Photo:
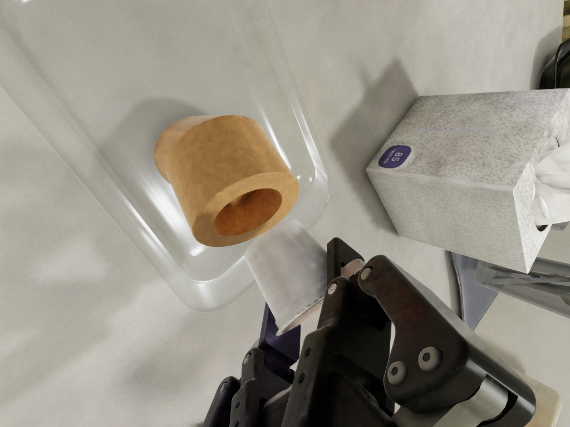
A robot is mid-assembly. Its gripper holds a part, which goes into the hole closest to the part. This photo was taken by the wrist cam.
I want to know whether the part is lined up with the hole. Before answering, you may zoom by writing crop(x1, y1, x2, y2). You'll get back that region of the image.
crop(110, 120, 340, 350)
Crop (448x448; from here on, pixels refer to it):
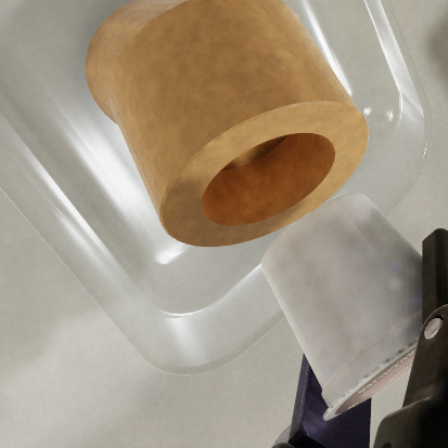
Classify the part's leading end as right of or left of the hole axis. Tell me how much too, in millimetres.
4.1 mm right
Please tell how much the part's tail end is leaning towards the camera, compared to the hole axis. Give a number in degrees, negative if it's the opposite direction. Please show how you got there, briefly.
If it were straight, the part would be seen about 67° from end-on
It's seen about 72° from end-on
Its tail end leans 72 - 67 = 5° farther from the camera, so its leading end points closer to the camera
So: -5
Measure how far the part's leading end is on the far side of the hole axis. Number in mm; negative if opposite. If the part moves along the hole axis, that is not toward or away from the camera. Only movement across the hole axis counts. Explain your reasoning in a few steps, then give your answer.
Leading end at (315, 233), hole at (270, 181)
Gap along the axis ≈ 17.1 mm
Pushed straight in, it lands at (289, 186)
Its miss has a component of 13.5 px farther from the camera
Scale that way ≈ 1.64 px/mm
Offset = 13.5 / 1.64 = 8.2 mm
So: 8.2
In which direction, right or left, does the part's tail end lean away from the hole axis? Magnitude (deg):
5° right
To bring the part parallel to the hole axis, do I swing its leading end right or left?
Right
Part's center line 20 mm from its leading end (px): (355, 290)
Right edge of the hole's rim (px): (334, 147)
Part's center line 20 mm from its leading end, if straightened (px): (348, 292)
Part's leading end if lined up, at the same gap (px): (296, 230)
